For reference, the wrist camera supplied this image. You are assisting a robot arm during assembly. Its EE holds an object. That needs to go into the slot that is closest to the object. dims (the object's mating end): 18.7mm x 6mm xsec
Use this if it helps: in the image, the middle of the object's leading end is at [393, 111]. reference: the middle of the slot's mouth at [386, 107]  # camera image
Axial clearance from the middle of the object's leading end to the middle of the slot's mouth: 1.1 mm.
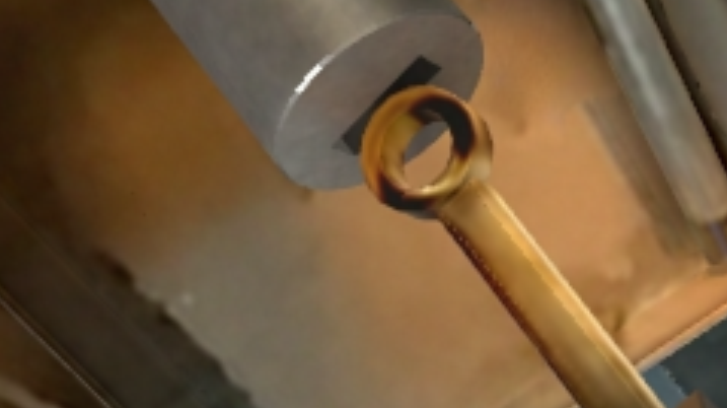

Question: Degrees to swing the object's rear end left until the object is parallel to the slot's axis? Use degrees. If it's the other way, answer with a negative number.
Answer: -1

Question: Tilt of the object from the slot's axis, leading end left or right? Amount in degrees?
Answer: right, 1 degree

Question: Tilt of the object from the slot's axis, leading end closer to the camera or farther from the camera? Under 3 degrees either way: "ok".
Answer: farther

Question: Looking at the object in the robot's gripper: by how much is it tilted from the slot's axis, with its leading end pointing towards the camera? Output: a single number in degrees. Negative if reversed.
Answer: -5

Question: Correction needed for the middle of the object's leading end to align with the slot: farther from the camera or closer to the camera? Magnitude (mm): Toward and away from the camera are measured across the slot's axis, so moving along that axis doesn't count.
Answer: closer, 0.1 mm

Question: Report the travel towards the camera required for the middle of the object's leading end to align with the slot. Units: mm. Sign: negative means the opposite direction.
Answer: 0.1
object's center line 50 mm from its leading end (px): [586, 360]
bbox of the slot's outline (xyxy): [330, 54, 442, 156]
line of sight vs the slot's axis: 59 degrees
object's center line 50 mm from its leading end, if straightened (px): [597, 362]
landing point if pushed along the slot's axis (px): [389, 105]
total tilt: 5 degrees
